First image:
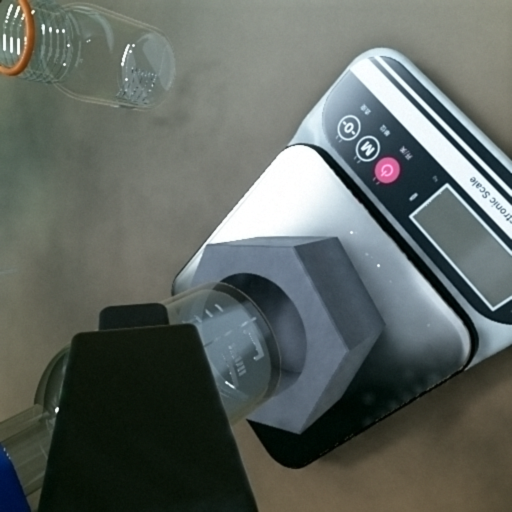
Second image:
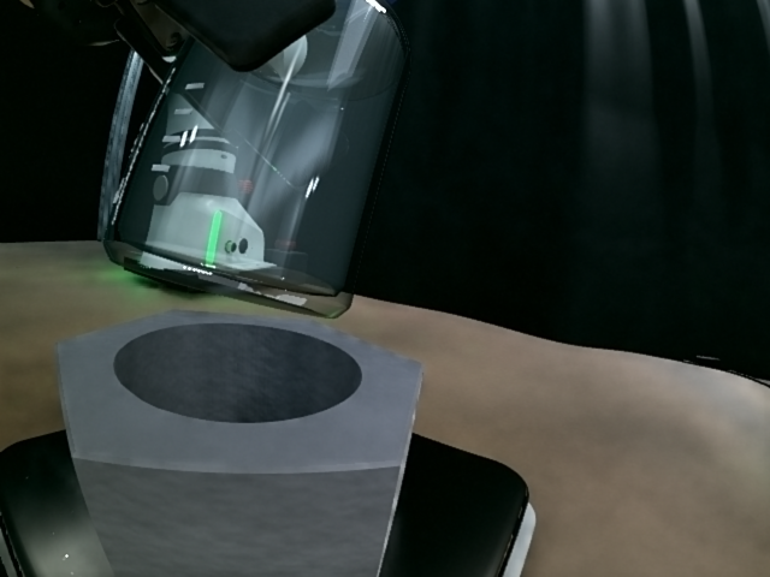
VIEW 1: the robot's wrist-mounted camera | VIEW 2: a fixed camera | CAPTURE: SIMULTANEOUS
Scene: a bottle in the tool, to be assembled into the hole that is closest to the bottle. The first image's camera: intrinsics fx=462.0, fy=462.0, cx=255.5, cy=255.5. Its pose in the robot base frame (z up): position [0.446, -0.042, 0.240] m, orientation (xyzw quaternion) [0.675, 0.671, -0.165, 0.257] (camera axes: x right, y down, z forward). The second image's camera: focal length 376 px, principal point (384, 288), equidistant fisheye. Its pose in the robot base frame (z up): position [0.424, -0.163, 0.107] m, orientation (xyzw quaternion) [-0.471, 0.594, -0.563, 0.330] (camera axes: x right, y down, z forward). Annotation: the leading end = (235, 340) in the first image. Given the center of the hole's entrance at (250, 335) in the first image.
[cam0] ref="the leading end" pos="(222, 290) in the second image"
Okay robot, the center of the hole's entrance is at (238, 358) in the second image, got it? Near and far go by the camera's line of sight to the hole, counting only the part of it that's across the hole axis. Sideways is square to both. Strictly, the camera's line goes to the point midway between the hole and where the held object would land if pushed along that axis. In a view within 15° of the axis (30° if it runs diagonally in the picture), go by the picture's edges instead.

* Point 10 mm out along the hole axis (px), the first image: (237, 341)
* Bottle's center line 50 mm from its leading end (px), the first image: (132, 400)
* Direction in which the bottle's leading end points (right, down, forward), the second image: [-0.23, 0.97, -0.08]
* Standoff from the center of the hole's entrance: 16.3 mm
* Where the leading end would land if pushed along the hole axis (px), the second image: (220, 362)
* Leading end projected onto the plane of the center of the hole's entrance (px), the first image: (257, 330)

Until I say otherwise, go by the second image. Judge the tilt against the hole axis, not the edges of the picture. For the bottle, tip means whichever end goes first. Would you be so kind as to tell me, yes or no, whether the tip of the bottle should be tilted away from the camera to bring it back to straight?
Yes

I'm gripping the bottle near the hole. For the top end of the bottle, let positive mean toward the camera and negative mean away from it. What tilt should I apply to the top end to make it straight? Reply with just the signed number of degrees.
10

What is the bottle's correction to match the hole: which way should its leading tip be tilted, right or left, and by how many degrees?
Right, 10 degrees

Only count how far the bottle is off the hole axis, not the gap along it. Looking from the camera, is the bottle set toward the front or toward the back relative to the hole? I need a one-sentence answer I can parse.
It is set toward the front.

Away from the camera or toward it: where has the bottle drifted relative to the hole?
Toward it

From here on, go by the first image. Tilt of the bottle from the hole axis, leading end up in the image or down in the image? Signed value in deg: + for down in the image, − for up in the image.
-4
